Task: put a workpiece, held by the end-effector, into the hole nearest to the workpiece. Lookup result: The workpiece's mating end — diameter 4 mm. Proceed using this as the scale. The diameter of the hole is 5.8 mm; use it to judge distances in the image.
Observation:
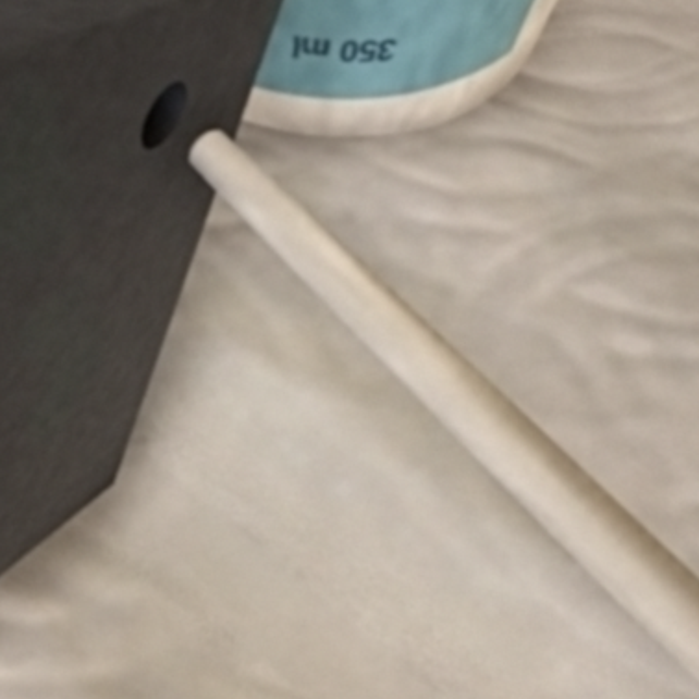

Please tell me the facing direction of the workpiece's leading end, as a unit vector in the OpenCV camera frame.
[-0.62, -0.68, 0.40]
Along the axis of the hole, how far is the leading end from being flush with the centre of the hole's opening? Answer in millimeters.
2 mm
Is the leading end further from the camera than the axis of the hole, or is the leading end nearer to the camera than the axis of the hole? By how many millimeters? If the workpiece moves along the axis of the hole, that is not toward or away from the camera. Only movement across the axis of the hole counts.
4 mm further
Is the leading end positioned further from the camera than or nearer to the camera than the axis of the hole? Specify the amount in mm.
4 mm further
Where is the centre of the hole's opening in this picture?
[164, 115]
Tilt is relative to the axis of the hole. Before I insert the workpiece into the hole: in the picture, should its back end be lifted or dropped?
Lifted
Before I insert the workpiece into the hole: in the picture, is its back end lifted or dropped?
Dropped
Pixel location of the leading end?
[201, 142]
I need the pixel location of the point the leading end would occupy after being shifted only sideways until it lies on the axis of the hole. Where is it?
[184, 127]
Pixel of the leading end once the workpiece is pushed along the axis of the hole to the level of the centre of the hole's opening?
[181, 131]
